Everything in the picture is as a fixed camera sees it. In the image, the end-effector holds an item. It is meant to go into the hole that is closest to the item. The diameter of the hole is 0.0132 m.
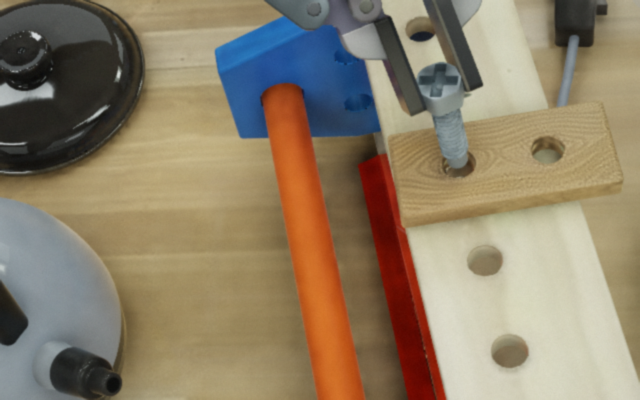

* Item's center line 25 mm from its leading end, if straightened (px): (454,125)
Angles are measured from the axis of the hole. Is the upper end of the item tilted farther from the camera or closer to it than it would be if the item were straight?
farther
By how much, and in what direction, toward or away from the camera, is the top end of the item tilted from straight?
2° away from the camera
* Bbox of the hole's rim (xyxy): [441, 150, 474, 177]
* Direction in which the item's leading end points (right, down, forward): [0.22, 0.55, 0.81]
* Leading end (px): (457,160)
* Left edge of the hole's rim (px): (441,164)
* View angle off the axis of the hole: 33°
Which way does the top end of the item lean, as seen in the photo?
Left
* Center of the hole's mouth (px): (458,163)
